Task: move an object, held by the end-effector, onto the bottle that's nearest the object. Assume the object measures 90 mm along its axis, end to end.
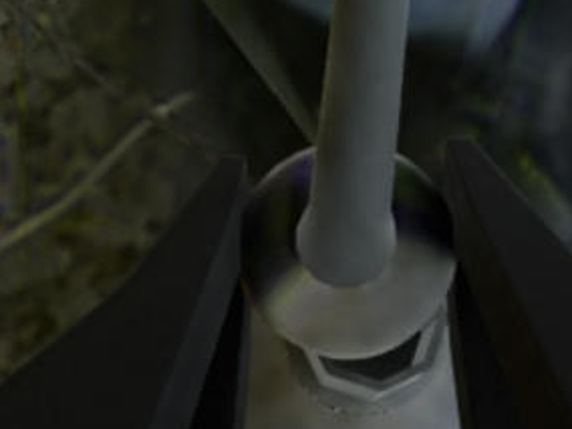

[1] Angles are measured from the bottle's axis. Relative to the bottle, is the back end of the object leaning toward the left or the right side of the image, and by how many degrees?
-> Toward the left side, 5.1 degrees

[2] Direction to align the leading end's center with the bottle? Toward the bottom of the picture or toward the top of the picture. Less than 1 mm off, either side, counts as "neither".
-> Down

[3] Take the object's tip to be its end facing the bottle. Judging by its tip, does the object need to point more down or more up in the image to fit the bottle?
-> down

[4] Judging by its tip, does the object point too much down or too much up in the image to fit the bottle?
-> up

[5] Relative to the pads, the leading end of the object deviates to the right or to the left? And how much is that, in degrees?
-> Right, 0.7°
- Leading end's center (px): (348, 265)
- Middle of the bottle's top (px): (376, 321)
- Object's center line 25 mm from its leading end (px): (346, 239)
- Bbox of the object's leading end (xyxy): [252, 174, 443, 359]
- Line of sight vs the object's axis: 6.7°
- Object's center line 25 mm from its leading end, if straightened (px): (367, 212)
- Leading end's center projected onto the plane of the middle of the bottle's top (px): (344, 277)
